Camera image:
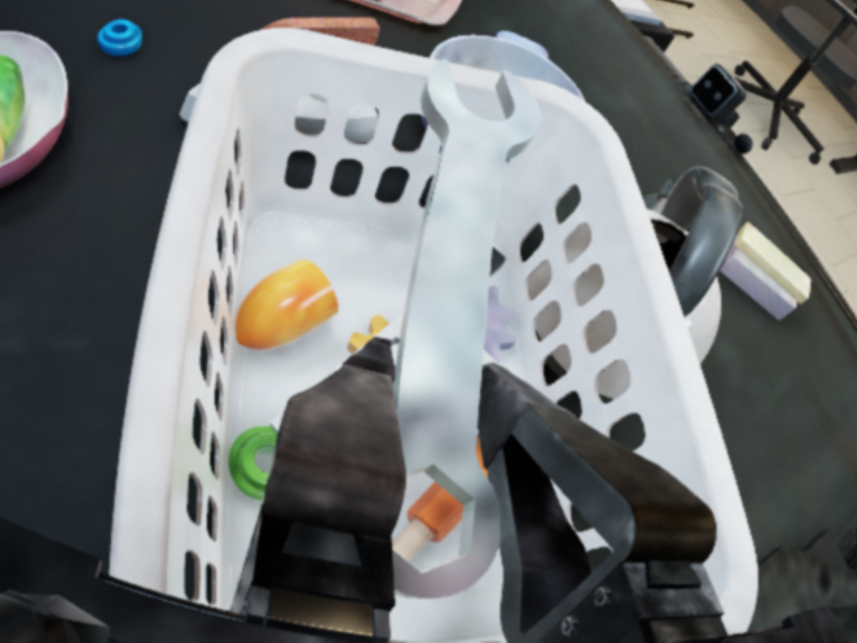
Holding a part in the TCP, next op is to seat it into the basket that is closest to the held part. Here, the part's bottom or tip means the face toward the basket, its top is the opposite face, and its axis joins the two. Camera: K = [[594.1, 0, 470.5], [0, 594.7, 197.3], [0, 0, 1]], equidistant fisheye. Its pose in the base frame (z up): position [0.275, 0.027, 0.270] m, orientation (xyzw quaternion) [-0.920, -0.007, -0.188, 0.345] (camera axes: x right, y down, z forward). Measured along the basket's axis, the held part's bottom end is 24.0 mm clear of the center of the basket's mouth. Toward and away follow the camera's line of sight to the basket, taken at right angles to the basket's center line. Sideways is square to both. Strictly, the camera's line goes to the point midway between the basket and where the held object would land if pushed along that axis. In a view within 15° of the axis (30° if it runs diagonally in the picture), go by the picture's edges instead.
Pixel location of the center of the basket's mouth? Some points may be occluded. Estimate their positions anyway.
x=456, y=307
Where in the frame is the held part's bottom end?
x=460, y=275
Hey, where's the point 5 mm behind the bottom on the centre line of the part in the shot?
x=466, y=266
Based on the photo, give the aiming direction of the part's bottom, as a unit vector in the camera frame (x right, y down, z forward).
[-0.35, 0.58, 0.73]
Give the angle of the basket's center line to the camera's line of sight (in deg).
36.5°
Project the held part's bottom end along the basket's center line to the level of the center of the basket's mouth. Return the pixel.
x=435, y=313
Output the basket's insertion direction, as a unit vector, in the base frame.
[0.00, 0.00, -1.00]
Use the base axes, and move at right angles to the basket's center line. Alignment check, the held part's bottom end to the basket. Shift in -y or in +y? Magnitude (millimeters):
+y, 3.1 mm
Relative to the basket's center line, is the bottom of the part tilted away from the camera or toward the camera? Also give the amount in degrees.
away, 3.2°
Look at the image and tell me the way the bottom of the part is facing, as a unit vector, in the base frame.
[0.00, 0.07, -1.00]
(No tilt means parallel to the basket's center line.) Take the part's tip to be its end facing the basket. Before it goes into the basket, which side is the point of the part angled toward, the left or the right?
It's angled toward the left.
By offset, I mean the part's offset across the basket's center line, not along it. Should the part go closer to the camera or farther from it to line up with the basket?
Farther
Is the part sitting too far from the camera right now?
No
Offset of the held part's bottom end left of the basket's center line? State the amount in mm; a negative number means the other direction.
4.5
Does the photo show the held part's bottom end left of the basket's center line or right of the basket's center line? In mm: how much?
left, 4.5 mm
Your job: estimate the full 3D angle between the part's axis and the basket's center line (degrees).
3.7°
